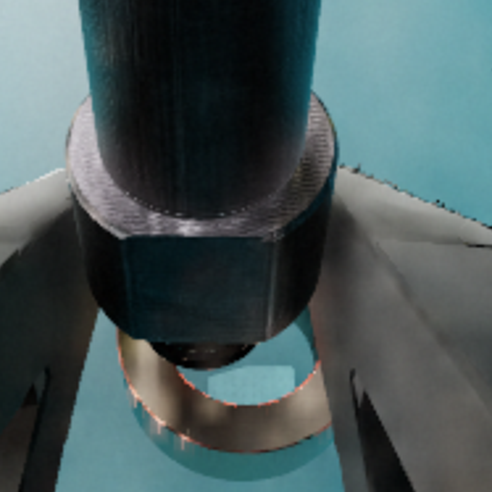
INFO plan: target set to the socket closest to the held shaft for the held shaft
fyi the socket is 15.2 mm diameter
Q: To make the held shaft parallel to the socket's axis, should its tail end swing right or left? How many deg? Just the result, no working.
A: Right, 1°
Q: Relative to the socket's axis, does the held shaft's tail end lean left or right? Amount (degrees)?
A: Left, 1°
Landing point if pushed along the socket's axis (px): [202, 329]
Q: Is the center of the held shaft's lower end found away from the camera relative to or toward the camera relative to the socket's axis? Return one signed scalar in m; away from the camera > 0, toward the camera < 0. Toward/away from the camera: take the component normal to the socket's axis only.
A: -0.0002
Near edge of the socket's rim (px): [243, 404]
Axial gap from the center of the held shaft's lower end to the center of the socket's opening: 0.0020 m
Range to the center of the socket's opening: 9.7 cm
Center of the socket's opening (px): [245, 329]
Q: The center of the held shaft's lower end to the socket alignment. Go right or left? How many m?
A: Right, 0.0042 m
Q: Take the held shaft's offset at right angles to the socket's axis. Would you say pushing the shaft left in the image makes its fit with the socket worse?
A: Yes
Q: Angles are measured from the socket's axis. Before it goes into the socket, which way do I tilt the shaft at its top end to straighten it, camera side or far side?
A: Camera side
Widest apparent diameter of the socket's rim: 158 px
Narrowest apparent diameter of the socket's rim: 145 px
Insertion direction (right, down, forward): [-0.05, 0.43, 0.90]
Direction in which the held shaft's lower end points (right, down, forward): [-0.04, 0.52, 0.85]
